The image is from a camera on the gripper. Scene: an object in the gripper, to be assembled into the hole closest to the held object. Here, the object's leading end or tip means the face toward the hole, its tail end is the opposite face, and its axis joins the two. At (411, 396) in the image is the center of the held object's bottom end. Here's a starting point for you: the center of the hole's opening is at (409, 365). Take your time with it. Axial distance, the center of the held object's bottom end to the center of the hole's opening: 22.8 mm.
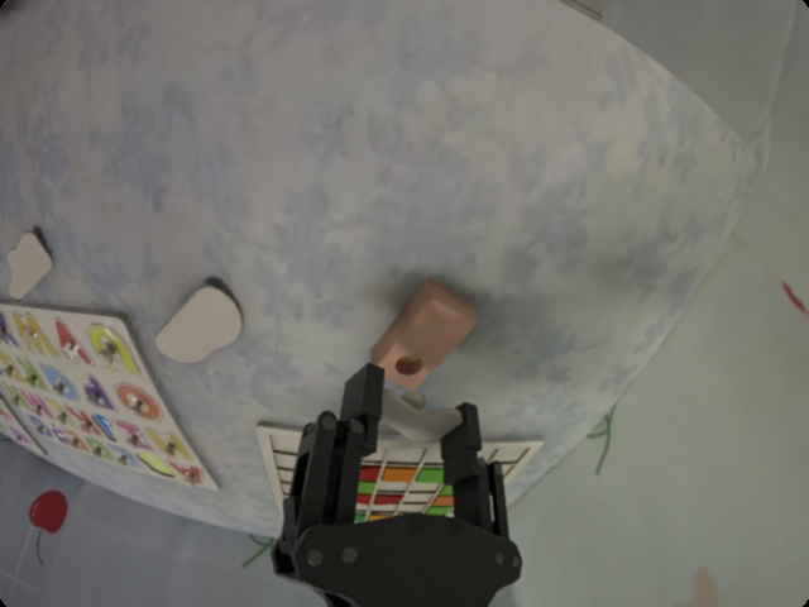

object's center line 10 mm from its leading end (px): (413, 414)
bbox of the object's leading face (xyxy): [399, 388, 423, 403]
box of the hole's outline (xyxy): [395, 355, 423, 375]
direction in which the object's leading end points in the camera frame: [-0.07, -0.58, 0.81]
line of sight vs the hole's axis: 46°
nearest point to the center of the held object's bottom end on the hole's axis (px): (412, 401)
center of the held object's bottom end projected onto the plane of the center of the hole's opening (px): (408, 360)

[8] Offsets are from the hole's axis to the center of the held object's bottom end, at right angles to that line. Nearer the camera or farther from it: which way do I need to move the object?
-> Farther from it.

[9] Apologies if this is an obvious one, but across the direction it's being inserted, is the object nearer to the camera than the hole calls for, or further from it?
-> nearer
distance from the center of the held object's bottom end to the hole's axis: 3.8 mm
